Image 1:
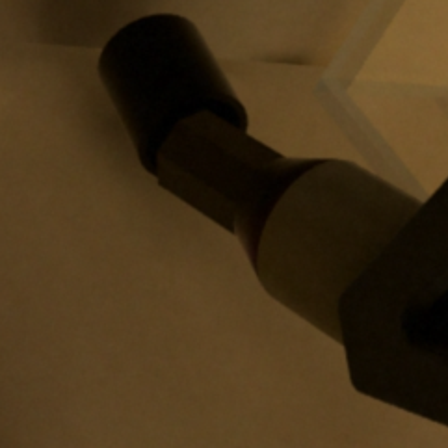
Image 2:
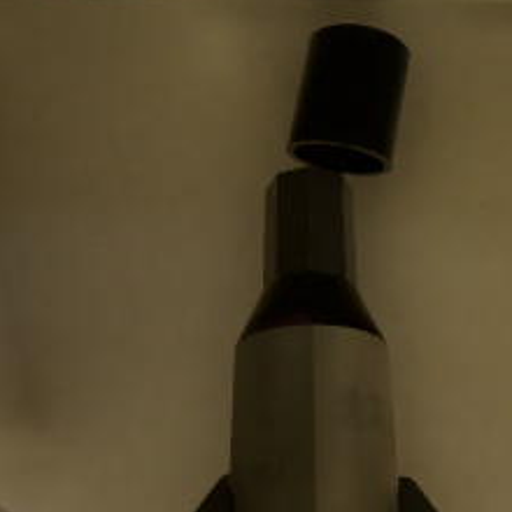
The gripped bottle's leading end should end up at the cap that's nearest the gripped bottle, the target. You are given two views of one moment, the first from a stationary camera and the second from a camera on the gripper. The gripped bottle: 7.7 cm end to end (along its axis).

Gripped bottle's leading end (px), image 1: (192, 153)
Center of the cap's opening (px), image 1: (193, 137)
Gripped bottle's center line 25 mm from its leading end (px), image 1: (288, 213)
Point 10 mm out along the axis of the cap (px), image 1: (213, 174)
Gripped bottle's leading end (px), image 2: (308, 190)
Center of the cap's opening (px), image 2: (338, 159)
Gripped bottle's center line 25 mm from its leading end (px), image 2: (310, 313)
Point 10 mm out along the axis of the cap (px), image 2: (329, 209)
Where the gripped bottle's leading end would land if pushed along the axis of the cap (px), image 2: (315, 152)
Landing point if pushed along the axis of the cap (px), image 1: (177, 125)
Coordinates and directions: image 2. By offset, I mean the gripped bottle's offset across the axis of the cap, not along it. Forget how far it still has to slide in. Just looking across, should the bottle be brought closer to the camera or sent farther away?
farther away
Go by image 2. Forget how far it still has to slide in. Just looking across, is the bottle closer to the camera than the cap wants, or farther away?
closer
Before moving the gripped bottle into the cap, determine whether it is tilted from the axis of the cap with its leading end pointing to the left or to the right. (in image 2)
Left
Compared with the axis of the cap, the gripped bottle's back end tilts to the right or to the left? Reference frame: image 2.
Right
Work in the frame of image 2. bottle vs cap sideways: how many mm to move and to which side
4.6 mm, right
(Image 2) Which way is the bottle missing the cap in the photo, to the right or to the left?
It's missing it to the left.
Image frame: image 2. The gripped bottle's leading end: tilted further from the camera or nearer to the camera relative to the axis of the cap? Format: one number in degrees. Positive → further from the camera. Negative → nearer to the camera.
19
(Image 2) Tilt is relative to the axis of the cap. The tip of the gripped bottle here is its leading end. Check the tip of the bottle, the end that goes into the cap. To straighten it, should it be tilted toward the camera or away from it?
Toward the camera
